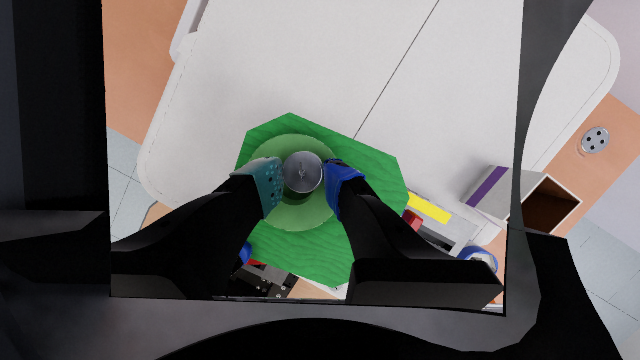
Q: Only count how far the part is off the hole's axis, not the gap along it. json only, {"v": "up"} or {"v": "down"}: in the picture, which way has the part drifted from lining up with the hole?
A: {"v": "up"}

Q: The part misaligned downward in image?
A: No

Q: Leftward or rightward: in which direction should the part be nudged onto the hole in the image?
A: Leftward

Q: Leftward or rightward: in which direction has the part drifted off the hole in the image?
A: Rightward
